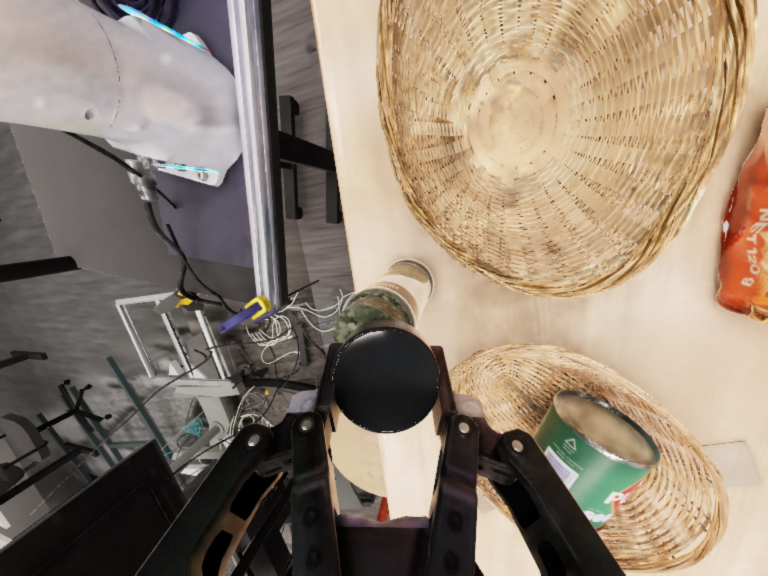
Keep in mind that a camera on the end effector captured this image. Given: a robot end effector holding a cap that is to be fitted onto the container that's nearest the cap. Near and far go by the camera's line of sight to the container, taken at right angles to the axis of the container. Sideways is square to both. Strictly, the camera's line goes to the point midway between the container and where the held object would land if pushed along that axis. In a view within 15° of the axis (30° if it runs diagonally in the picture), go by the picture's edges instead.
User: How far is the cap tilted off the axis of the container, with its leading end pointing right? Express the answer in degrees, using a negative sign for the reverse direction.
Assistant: -7
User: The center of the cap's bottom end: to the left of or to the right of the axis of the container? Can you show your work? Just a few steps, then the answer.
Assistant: Leading end at (386,365), container at (366,340)
Gap along the axis ≈ 9.4 mm
Pushed straight on, it lands at (390,356)
Its miss has a component of 29.7 px right
Scale that way ≈ 1.8 px/mm
Offset = 29.7 / 1.8 = 16.5 mm
Answer: Right
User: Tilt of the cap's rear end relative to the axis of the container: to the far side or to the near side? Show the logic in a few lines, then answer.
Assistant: Leading end at (386,365)
10 mm back along its center line: (385,373)
If it were straight, that would be at (380,377)
The difference has a component of 5.4 px to the near side
At about 1.67 px/mm, that's 5.4 / 1.67 = 3.2 mm
Its rear end leans asin(3.2 / 10) = 19° that way, so its leading end points to the far side
Answer: Near side
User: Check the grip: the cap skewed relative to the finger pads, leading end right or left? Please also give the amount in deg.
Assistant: Right, 1 deg
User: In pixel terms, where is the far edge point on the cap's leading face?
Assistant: (363,405)
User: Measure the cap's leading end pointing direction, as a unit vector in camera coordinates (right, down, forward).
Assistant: [0.03, -0.07, 1.00]
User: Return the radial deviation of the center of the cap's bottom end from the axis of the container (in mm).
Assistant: 16.5 mm
